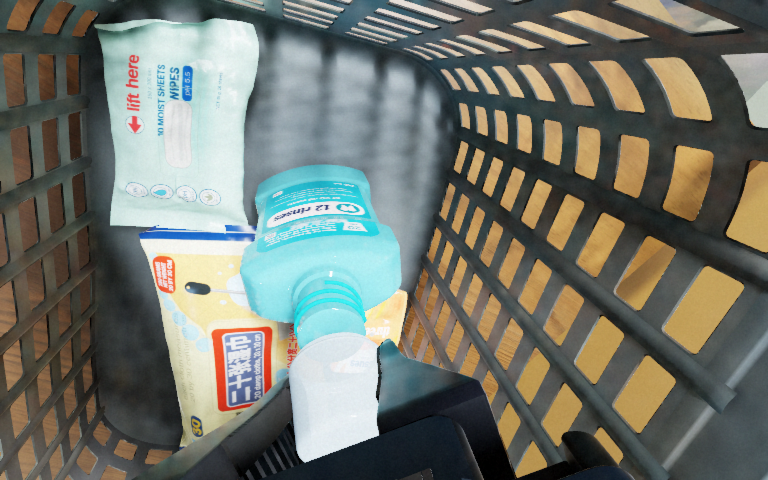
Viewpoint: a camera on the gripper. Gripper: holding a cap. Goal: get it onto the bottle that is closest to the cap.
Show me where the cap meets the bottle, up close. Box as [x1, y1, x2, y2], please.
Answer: [210, 280, 400, 470]
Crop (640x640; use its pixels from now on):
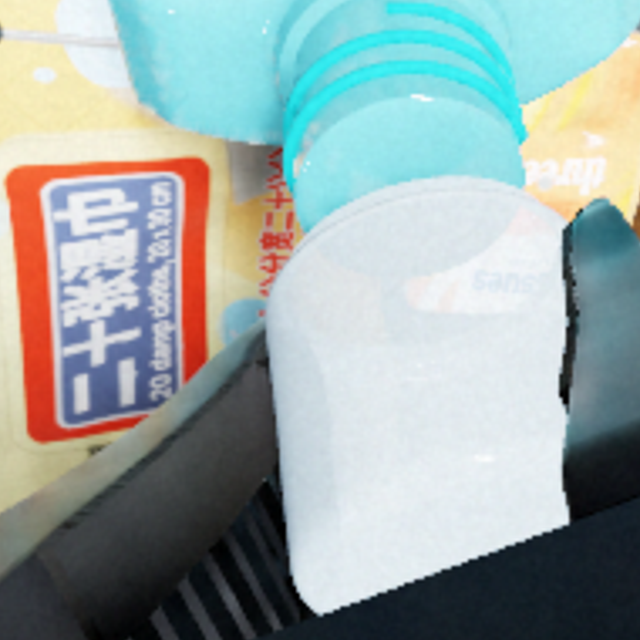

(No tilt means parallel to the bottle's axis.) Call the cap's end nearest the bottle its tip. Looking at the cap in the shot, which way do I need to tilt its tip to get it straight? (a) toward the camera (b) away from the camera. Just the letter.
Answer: b

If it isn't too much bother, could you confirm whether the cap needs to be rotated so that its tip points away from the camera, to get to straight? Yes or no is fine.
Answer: Yes

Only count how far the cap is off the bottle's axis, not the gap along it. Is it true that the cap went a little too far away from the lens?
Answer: Yes

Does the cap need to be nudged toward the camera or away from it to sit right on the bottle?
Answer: Toward it

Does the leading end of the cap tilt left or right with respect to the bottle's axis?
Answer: left

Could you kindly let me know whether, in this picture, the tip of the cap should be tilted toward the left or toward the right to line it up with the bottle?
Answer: The tip should be tilted toward the right.

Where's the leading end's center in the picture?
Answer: [424, 266]

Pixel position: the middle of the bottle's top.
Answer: [412, 196]

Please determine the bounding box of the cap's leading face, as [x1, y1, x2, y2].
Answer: [284, 176, 558, 346]

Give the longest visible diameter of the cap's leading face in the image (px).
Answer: 279 px

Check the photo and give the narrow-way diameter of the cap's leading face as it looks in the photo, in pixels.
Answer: 162 px

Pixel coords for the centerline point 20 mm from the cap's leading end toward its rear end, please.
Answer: [454, 436]

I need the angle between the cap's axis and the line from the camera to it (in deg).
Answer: 55 degrees

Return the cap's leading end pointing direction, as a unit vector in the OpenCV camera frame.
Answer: [-0.24, -0.62, 0.75]

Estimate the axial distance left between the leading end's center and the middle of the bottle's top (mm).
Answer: 8.4 mm

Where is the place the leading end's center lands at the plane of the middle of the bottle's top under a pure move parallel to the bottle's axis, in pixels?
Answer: [417, 215]
